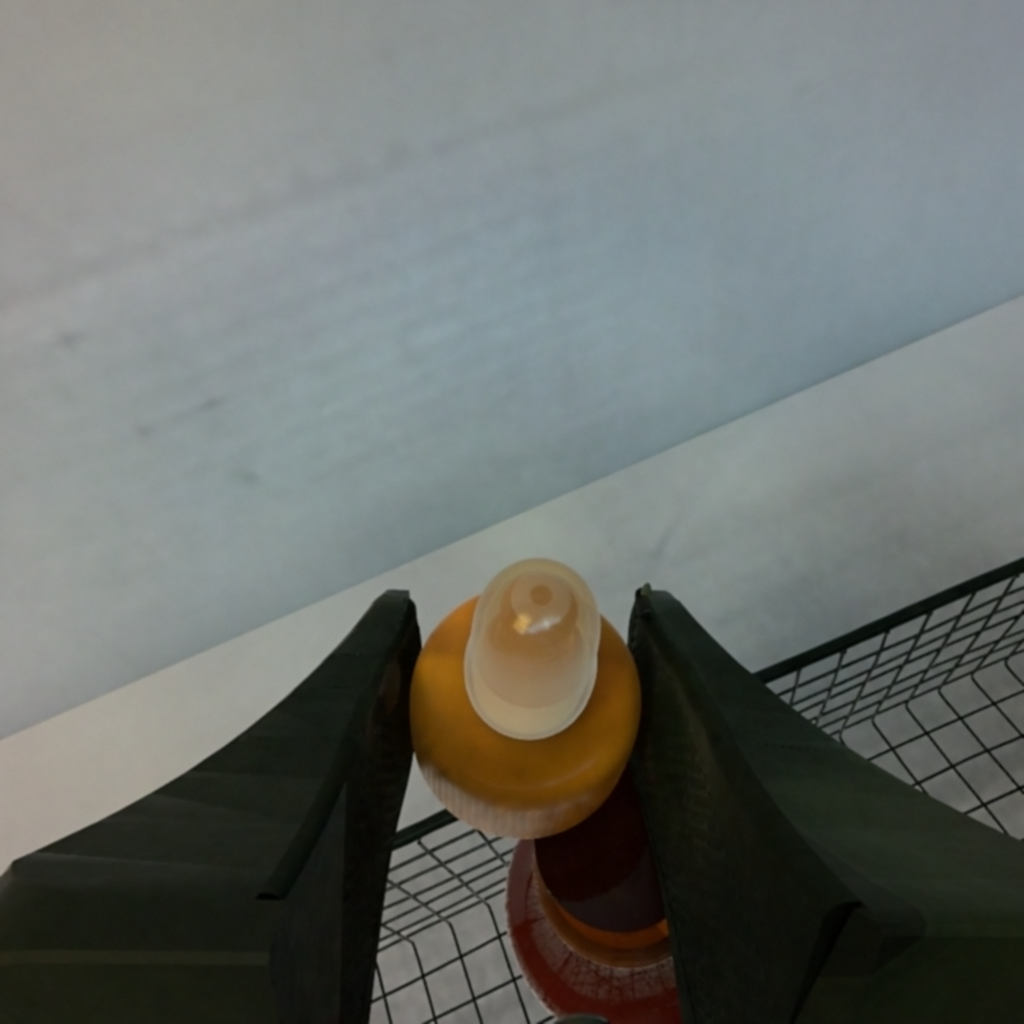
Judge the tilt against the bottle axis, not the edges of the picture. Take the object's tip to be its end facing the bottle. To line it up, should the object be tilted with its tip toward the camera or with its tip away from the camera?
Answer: Tilt it 9° with its tip toward the camera.

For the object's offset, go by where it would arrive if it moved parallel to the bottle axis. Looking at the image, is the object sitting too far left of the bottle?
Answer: Yes

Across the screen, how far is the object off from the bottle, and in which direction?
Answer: 7.3 mm to the left

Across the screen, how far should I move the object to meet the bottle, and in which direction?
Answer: 7.3 mm to the right

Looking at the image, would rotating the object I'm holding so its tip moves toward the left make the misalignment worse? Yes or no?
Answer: Yes

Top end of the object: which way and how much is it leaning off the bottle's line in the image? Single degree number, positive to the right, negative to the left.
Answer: 9°

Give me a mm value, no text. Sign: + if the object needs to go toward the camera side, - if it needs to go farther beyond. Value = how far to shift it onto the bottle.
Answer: 17.1

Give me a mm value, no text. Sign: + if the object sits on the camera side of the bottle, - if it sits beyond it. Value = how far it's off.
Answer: -17.1
